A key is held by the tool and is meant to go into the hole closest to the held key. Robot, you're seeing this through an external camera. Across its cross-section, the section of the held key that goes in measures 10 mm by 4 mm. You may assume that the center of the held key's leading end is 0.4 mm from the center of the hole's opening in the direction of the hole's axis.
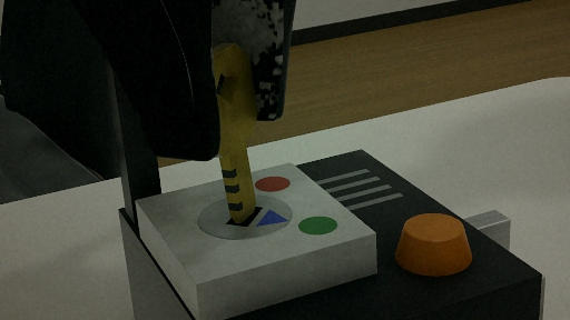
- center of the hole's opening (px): (244, 215)
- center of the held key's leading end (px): (244, 217)
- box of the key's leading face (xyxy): [233, 211, 256, 225]
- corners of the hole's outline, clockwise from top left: (243, 206), (260, 208), (246, 225), (228, 223)
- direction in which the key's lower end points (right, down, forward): [0.15, 0.91, 0.38]
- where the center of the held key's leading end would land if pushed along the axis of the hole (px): (244, 219)
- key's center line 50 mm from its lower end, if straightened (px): (231, 64)
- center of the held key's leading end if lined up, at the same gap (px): (244, 214)

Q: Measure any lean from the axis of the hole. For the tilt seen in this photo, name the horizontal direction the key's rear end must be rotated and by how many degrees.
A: Right, 5°

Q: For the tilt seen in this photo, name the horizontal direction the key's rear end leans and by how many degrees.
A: Left, 5°

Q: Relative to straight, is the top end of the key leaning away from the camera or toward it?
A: It leans 2 degrees away from the camera.

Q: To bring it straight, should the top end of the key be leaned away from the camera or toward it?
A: Lean it 2 degrees toward the camera.

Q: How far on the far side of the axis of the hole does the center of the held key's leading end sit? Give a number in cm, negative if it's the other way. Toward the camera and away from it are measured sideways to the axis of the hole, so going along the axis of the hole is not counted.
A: -0.22
